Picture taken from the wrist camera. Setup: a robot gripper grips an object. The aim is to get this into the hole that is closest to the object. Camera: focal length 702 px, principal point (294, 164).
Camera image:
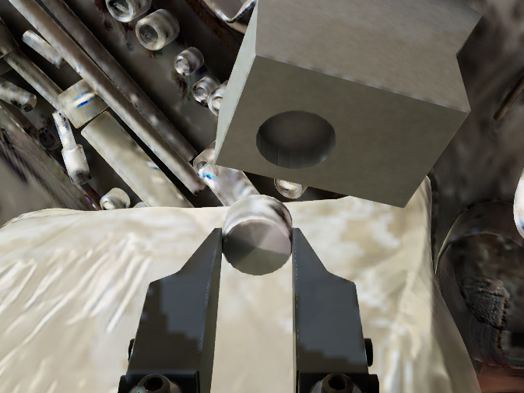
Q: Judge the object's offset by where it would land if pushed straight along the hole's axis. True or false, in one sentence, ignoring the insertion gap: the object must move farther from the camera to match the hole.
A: False, it must not move farther from the camera.

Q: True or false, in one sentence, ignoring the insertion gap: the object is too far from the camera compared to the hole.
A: True, it is too far from the camera.

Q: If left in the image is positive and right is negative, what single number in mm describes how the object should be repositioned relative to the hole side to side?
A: -10.0 mm

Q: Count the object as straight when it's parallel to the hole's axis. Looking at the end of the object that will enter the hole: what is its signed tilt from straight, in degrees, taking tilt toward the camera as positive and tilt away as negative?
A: -18°

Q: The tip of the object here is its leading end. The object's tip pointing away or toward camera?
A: away

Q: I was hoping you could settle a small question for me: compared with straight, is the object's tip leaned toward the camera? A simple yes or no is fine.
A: No
